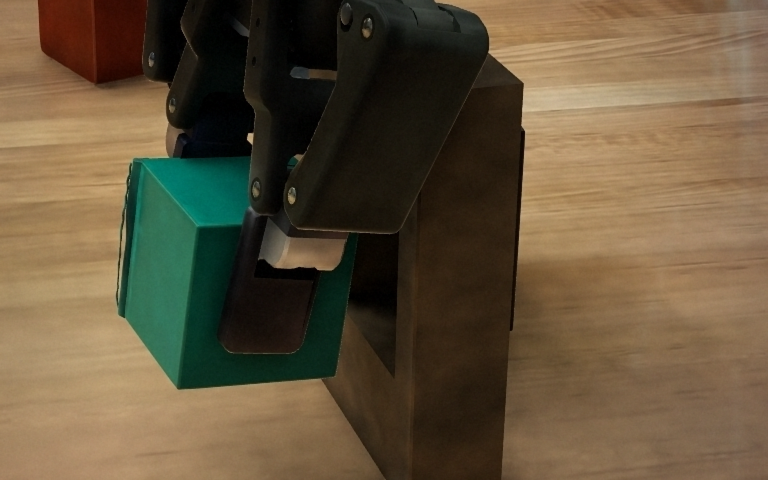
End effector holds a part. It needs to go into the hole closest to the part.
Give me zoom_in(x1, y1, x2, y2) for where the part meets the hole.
zoom_in(90, 0, 540, 450)
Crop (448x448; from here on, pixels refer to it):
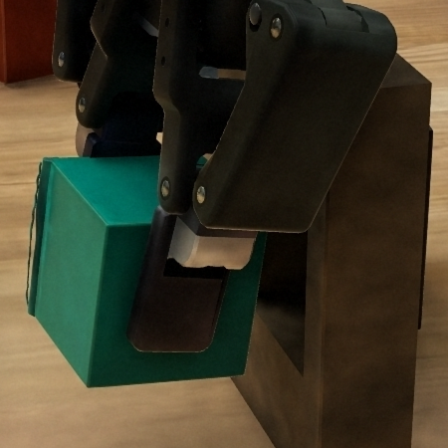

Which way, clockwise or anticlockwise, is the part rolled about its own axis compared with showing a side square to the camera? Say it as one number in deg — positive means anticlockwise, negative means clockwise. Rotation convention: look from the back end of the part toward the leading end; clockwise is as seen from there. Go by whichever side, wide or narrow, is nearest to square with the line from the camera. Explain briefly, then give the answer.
Across its leading end, its midline runs from [211, 338] to [234, 183]
Square to the camera, that would run from [227, 347] to [218, 177]
So it's rolled about 26° clockwise
Final answer: -26

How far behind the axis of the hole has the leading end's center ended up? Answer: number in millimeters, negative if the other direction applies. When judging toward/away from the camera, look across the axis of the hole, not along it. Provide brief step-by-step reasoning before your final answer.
Leading end at [223, 262], hole at [275, 258]
Gap along the axis ≈ 13.9 mm
Pushed straight in, it lands at [272, 256]
Its miss has a component of 2.7 px away from the viewer
Scale that way ≈ 1.11 px/mm
Offset = 2.7 / 1.11 = 2.4 mm
Final answer: 2.4

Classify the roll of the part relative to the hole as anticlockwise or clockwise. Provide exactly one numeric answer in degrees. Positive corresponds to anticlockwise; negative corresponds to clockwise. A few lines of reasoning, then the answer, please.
Across its leading end, its midline runs from [211, 338] to [234, 183]
Matched to the hole, that would run from [212, 338] to [234, 183]
So it's rolled about 1° clockwise
Final answer: -1

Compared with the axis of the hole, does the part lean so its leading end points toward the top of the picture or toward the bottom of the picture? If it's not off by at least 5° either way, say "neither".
neither

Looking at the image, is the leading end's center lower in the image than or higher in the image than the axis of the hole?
higher

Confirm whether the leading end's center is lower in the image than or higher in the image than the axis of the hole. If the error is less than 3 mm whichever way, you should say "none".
none

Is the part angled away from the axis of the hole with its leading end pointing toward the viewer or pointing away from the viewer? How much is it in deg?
away, 9°

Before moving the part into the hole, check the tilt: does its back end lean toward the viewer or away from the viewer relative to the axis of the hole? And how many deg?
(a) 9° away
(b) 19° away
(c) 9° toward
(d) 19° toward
c
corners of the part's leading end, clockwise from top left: [201, 152], [270, 218], [245, 377], [180, 302]
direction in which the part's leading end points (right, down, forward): [0.89, -0.04, 0.45]
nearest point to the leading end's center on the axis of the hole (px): [226, 265]
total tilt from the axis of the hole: 10°
